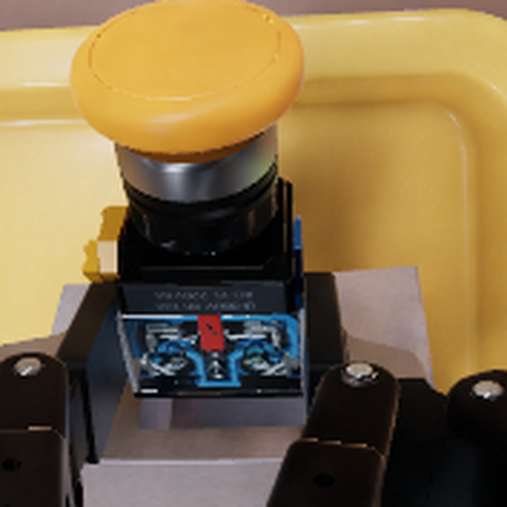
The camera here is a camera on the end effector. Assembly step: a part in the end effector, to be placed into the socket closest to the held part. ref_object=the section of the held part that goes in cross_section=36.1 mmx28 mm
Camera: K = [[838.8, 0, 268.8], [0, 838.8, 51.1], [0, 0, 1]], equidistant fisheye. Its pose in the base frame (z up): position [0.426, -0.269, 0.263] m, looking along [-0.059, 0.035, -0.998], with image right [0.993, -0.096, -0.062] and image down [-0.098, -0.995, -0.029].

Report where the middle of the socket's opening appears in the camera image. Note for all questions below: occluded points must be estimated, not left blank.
(225, 373)
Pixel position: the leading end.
(223, 347)
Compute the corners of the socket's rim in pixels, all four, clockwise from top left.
(153, 326), (307, 319), (308, 424), (137, 429)
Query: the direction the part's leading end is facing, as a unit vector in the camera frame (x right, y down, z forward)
[0.05, 0.85, 0.52]
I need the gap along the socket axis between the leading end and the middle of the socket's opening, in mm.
16 mm
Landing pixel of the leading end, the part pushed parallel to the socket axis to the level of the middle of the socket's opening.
(233, 387)
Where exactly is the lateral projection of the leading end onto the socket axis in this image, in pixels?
(214, 333)
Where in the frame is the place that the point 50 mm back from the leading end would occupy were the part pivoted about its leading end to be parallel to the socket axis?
(181, 178)
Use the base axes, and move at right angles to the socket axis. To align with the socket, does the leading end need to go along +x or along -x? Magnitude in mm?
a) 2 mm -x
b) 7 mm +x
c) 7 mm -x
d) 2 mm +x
a
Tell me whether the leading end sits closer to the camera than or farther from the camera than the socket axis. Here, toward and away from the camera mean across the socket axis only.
closer
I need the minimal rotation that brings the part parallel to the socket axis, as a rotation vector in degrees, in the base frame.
[1, -2, 3]
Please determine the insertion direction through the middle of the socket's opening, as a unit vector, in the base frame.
[0.00, -0.83, -0.56]
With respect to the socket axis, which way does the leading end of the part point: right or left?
left
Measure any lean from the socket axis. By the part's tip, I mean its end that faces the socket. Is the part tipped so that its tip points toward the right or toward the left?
Its tip points toward the left.
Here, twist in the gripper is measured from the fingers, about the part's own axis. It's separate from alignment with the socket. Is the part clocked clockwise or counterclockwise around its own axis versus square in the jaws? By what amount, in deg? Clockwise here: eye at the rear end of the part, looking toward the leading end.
counterclockwise, 0.6 deg
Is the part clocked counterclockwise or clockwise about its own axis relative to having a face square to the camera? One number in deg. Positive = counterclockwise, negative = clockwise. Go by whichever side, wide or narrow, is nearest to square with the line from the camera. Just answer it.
-8.7
